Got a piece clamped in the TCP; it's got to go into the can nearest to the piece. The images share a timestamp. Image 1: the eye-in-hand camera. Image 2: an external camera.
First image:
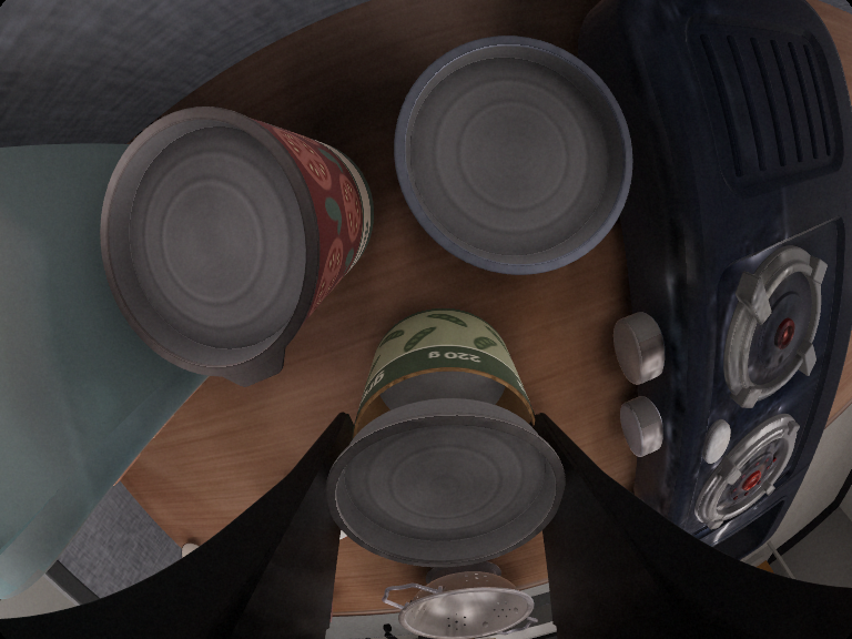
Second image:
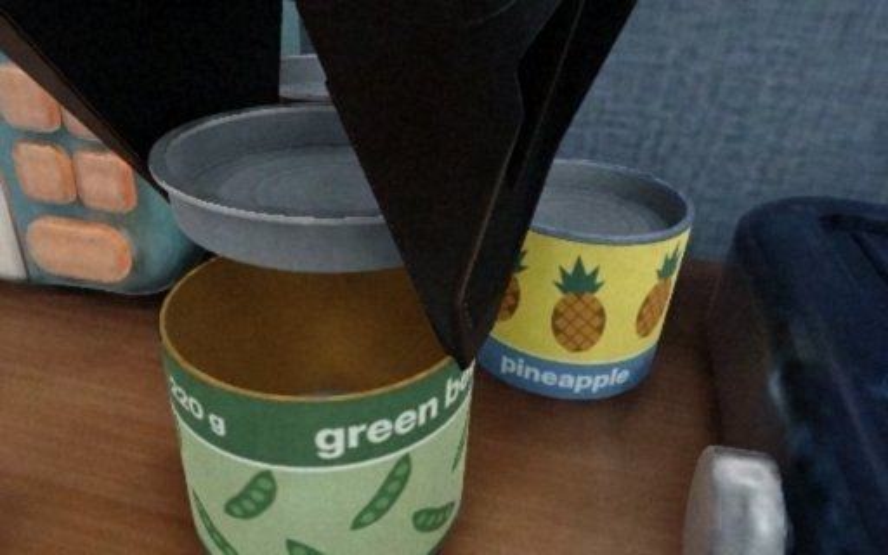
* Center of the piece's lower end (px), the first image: (445, 481)
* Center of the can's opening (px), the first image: (446, 448)
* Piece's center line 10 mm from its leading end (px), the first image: (447, 507)
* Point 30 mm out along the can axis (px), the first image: (451, 519)
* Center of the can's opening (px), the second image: (325, 299)
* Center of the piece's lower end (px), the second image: (335, 200)
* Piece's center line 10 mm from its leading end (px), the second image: (334, 151)
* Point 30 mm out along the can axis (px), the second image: (320, 158)
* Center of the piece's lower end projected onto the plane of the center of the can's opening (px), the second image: (337, 288)
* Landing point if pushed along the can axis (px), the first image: (442, 437)

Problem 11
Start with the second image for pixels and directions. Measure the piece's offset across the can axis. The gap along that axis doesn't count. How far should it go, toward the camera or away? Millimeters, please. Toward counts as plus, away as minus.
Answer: +4.5 mm

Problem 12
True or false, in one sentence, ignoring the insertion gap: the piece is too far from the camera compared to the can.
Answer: True, it is too far from the camera.
